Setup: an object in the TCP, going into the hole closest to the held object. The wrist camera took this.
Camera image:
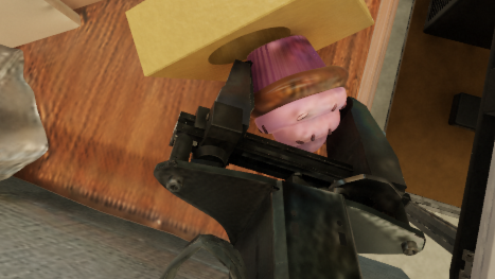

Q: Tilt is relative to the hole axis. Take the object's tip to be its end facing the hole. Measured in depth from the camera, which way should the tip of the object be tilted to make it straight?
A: Away from the camera
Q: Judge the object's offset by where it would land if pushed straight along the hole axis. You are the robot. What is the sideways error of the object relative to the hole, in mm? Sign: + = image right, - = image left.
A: +11 mm
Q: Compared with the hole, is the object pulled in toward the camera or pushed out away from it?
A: Pushed out
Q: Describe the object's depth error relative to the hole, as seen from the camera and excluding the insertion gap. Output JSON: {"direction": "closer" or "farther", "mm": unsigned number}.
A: {"direction": "farther", "mm": 14}
